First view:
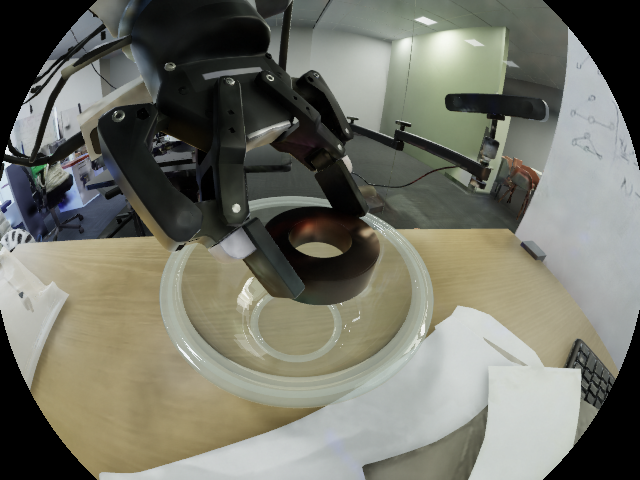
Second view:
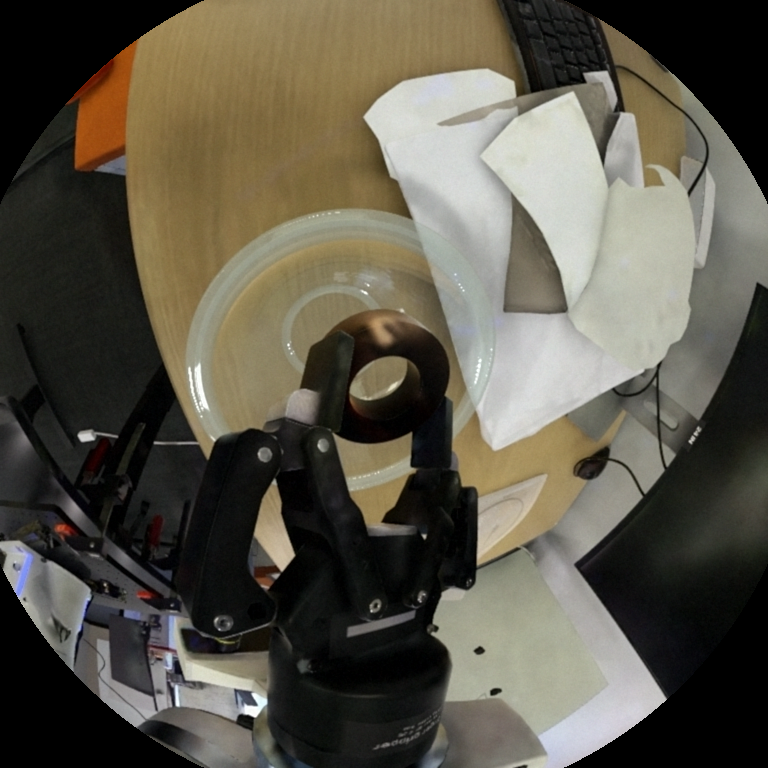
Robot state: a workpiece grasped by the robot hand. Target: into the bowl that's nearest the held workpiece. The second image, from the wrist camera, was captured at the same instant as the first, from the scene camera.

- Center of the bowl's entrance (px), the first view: (297,255)
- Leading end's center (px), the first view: (318,261)
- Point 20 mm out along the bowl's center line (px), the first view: (298,229)
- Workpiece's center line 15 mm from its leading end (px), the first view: (320,241)
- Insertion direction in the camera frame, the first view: [-0.09, 0.80, 0.59]
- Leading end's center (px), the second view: (374,370)
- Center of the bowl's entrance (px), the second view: (355,388)
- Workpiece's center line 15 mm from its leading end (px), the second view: (384,386)
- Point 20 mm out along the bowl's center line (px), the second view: (363,411)
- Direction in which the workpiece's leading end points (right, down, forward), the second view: [-0.31, -0.52, 0.80]
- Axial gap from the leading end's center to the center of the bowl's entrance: 4.1 mm
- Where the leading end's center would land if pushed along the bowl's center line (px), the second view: (372,367)
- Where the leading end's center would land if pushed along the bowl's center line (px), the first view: (317,266)

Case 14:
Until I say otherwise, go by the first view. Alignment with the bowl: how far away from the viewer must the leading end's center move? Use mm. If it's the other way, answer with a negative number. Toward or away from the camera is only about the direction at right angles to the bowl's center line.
8.1

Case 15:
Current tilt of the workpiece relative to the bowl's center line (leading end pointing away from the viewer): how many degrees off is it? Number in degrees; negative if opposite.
1

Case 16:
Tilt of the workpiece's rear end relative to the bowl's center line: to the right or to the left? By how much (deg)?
0°

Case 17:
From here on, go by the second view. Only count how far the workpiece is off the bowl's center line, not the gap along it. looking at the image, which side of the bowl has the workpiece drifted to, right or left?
right

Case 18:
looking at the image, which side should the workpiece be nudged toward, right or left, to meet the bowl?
left

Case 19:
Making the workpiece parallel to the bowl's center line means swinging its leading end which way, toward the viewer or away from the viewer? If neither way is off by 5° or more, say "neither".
neither

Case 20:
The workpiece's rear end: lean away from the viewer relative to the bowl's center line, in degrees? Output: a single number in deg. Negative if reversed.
1
